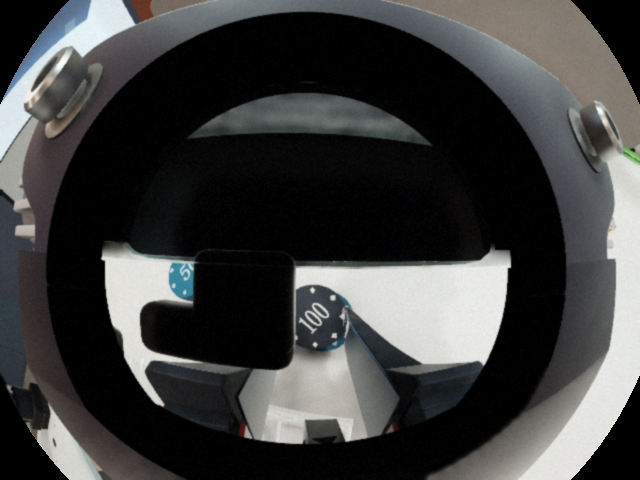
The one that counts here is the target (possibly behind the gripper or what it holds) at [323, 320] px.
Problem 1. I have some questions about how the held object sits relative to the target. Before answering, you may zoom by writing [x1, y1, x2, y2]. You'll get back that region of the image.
[260, 250, 380, 370]
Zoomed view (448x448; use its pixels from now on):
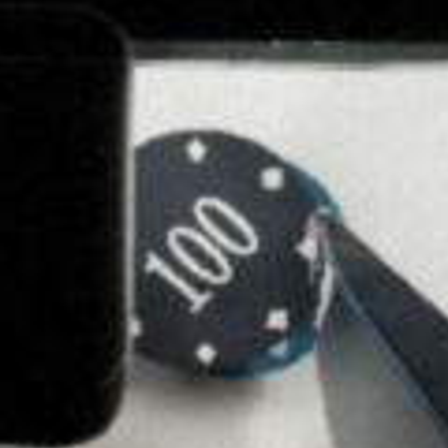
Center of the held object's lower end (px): (200, 250)
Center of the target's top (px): (235, 262)
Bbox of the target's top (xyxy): [124, 152, 350, 376]
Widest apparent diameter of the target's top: 231 px
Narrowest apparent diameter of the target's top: 220 px
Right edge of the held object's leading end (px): (322, 237)
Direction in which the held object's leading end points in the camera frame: [-0.06, 0.10, 0.99]
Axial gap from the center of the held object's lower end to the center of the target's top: 9 mm
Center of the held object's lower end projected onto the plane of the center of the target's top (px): (214, 260)

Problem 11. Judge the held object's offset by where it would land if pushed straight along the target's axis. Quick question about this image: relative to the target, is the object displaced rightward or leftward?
It's displaced leftward.

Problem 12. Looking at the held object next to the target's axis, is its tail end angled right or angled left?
Right

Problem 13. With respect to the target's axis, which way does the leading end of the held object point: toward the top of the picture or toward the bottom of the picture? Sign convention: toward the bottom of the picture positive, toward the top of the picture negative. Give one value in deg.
-24
